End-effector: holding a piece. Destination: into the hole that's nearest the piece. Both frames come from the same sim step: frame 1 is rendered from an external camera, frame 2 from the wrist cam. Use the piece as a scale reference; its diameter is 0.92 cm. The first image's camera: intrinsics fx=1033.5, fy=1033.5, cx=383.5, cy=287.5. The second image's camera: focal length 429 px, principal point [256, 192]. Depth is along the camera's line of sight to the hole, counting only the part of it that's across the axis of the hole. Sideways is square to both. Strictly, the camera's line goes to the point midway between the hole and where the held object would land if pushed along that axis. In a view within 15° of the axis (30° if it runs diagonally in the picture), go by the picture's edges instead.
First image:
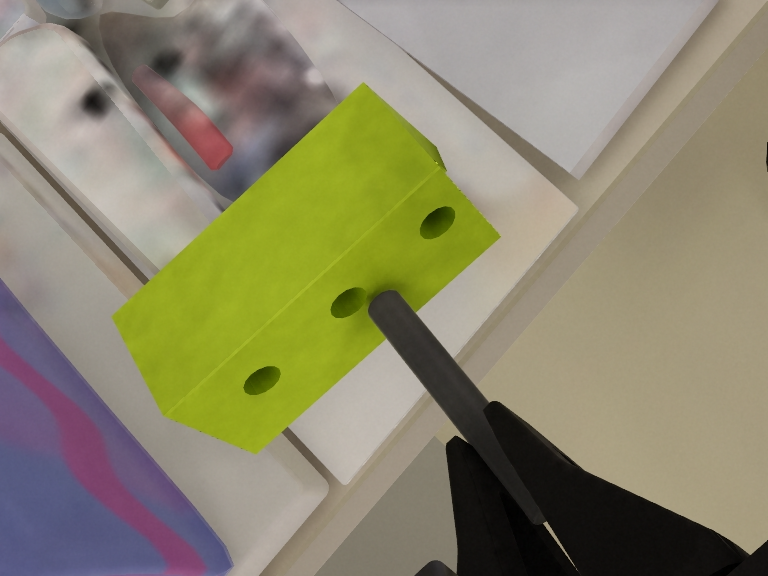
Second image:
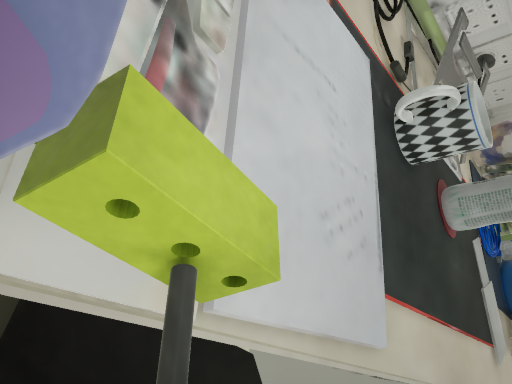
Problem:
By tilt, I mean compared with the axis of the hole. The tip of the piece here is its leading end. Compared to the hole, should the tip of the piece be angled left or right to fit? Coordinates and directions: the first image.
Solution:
Right.

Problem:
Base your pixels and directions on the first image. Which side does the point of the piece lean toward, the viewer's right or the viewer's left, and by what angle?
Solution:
The viewer's left, 2°

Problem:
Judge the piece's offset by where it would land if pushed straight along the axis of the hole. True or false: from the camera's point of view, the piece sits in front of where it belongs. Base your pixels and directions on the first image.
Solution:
False

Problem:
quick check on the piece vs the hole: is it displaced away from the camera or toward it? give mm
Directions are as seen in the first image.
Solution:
away from the camera, 4 mm

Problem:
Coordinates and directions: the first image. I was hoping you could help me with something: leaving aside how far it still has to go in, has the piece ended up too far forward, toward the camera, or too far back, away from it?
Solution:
back

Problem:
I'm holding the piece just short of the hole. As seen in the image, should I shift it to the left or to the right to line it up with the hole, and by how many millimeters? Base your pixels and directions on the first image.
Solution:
To the left, 6 mm

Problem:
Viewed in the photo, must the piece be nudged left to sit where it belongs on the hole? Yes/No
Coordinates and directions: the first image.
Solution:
Yes
